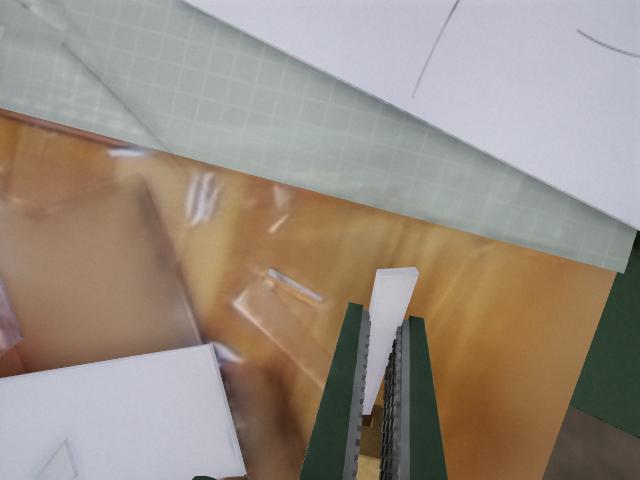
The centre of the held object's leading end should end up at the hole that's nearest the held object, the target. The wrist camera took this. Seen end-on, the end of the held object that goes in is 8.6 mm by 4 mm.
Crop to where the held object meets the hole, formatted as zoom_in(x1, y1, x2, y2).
zoom_in(310, 350, 410, 450)
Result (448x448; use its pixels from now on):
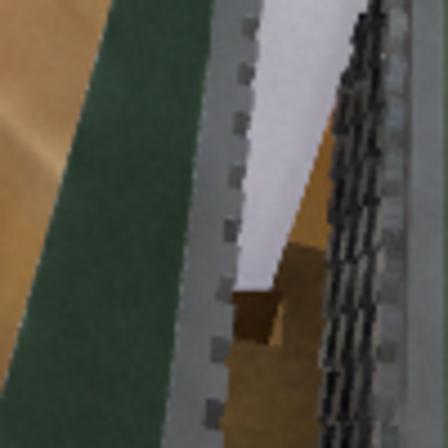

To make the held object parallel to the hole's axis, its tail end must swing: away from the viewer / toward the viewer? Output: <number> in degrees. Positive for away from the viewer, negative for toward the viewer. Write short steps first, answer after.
If it were straight, the held object would be seen about 47° from end-on
It's seen about 48° from end-on
Its tail end leans 48 - 47 = 1° away from the viewer, so its leading end points toward the viewer
So: -1

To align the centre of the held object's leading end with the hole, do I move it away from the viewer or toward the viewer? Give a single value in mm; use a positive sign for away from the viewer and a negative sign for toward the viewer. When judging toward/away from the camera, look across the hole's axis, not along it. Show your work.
Leading end at (223, 273), hole at (214, 303)
Gap along the axis ≈ 0.8 mm
Pushed straight in, it lands at (221, 281)
Its miss has a component of 23.8 px away from the viewer
Scale that way ≈ 9.4 px/mm
Offset = 23.8 / 9.4 = 2.5 mm
So: -2.5

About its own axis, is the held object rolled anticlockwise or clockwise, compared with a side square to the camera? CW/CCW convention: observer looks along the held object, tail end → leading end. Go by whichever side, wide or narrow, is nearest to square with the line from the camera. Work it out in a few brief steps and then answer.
Across its leading end, its midline runs from (182, 272) to (265, 275)
Square to the camera, that would run from (182, 261) to (265, 286)
So it's rolled about 20° anticlockwise
So: anticlockwise

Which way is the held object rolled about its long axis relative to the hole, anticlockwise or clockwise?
anticlockwise

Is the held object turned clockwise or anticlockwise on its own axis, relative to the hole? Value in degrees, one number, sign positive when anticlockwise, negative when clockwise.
14

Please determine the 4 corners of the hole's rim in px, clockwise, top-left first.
(149, 260), (284, 291), (280, 348), (142, 316)

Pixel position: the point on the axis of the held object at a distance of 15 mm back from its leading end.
(263, 121)

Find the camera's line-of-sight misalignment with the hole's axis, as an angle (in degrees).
47°

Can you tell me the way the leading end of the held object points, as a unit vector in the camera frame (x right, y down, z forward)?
[-0.16, 0.88, 0.44]

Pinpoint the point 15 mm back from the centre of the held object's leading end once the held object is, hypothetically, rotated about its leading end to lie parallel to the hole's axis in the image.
(266, 122)
